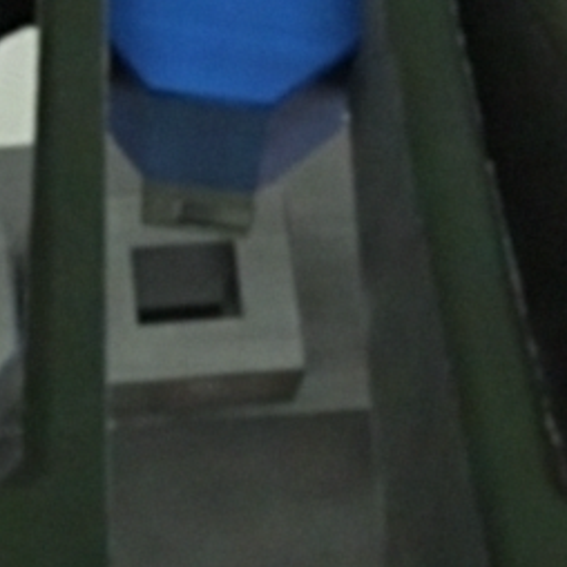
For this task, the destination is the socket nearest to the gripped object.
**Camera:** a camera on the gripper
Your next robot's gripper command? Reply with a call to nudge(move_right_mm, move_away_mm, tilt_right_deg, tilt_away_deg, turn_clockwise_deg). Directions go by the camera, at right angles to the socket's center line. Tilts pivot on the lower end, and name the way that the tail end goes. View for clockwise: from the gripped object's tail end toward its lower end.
nudge(0.0, -0.7, 1, 1, -13)
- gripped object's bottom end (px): [199, 194]
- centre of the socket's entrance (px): [186, 282]
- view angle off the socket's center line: 16°
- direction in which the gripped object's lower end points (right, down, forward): [0.05, 0.38, 0.93]
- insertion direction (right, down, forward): [0.04, 0.39, 0.92]
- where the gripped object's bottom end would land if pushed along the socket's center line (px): [187, 273]
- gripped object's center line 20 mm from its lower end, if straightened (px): [215, 97]
